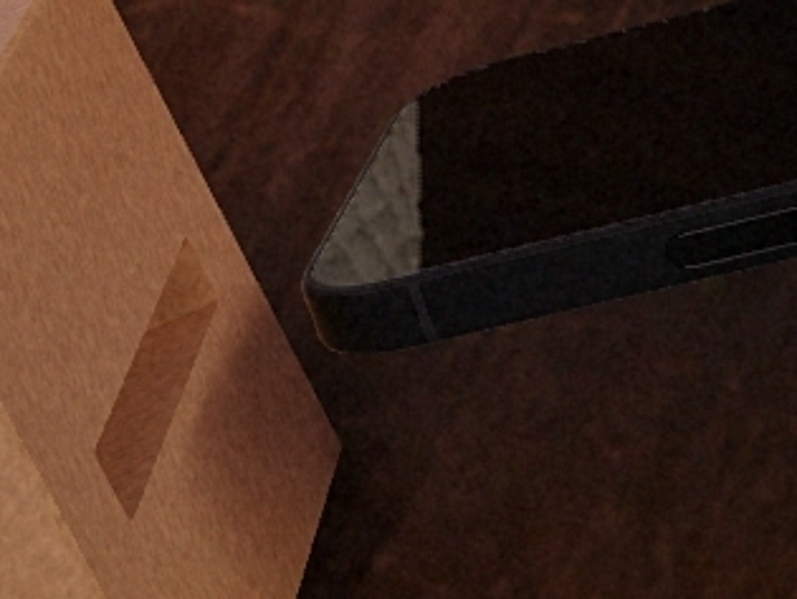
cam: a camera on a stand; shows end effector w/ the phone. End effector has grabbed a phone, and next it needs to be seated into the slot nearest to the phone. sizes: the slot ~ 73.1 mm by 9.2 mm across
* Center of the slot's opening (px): [160, 371]
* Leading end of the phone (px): [355, 221]
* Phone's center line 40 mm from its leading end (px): [687, 140]
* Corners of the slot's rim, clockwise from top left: [185, 235], [219, 299], [131, 524], [93, 452]
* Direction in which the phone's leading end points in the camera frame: [-0.91, 0.21, 0.36]
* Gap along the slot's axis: 29 mm
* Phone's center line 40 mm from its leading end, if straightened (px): [674, 82]
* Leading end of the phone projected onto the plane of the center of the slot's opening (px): [136, 316]
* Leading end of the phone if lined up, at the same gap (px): [379, 276]

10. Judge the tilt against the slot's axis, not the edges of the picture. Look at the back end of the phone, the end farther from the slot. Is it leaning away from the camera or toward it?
Toward it

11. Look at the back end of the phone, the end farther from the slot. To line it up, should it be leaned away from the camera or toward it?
Away

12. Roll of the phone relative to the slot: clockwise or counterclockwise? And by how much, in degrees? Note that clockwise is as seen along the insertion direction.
Counterclockwise, 1 degree

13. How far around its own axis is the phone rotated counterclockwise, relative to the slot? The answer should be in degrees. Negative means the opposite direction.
1

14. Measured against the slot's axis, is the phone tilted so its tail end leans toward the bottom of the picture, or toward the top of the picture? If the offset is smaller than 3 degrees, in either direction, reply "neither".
Down
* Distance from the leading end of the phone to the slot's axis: 7 mm
